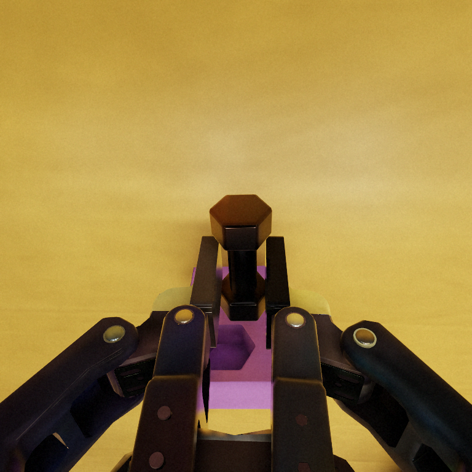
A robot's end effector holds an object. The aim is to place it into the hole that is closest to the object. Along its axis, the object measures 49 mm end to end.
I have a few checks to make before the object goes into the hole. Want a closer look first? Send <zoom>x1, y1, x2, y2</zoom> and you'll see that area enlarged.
<zoom>160, 160, 390, 390</zoom>
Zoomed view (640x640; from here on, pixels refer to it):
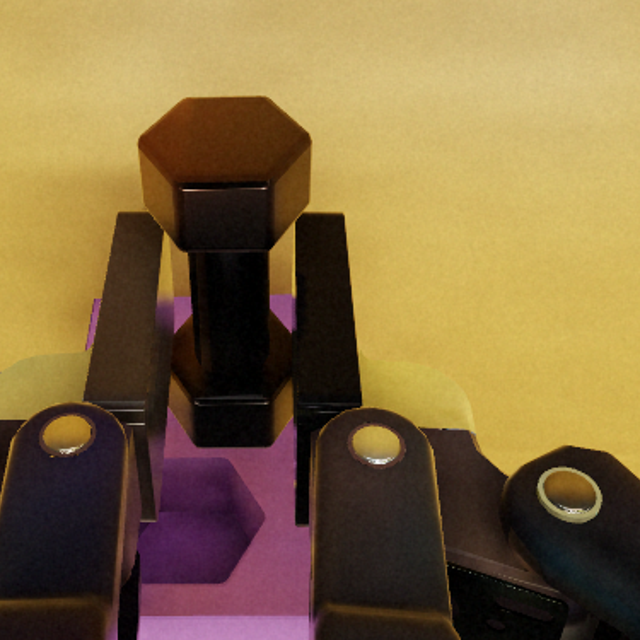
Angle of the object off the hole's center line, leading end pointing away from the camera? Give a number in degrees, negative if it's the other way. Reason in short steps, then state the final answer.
Leading end at x=234, y=403
30 mm back along its center line: x=228, y=254
If it were straight, that would be at x=224, y=254
The difference has a component of 0.1 px closer to the camera
At about 4.93 px/mm, that's 0.1 / 4.93 = 0.0 mm
Its back end leans asin(0.0 / 30) = 0° that way
=> 0
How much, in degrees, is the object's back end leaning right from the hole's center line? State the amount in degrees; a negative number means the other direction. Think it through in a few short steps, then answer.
Leading end at x=234, y=403
30 mm back along its center line: x=228, y=254
If it were straight, that would be at x=224, y=254
The difference has a component of 4.2 px right
At about 7.5 px/mm, that's 4.2 / 7.5 = 0.6 mm
Its back end leans asin(0.6 / 30) = 1° that way, so its leading end points left
=> 1
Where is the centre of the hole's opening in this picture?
x=185, y=517
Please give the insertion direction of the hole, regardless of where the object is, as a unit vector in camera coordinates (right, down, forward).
[0.06, 0.78, 0.62]
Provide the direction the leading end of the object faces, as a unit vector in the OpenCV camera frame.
[0.04, 0.78, 0.62]
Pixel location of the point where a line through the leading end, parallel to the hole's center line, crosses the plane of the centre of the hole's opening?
x=241, y=514
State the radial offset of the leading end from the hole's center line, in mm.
9.6
